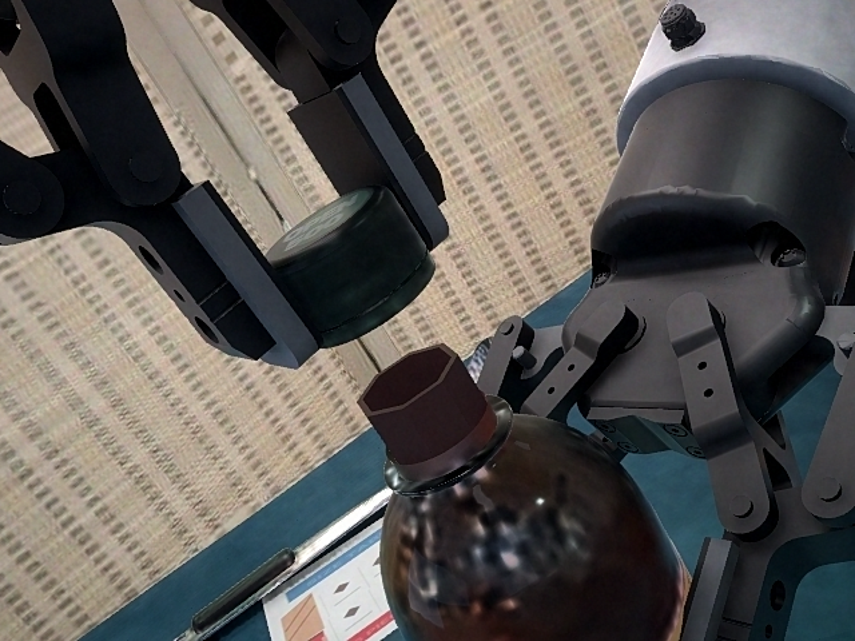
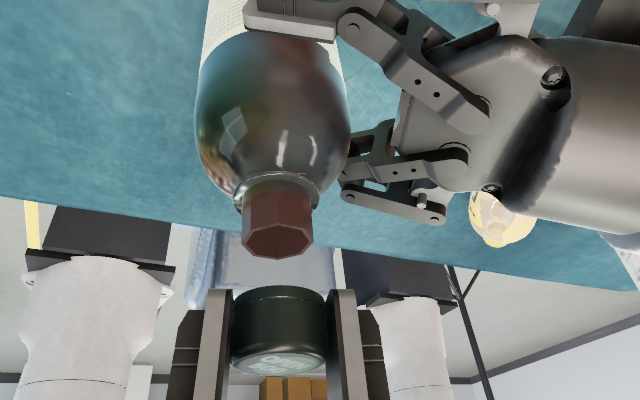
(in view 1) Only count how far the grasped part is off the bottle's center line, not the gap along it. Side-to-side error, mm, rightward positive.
3 mm
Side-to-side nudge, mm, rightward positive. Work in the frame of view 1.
-3 mm
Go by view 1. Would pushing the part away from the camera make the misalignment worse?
No
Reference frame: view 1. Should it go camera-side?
No.
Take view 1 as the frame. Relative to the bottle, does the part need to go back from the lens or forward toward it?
Back from the lens, 5 mm.
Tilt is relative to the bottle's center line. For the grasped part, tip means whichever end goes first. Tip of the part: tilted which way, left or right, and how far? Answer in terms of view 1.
2° to the right
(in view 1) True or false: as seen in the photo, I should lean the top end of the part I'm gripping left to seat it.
False
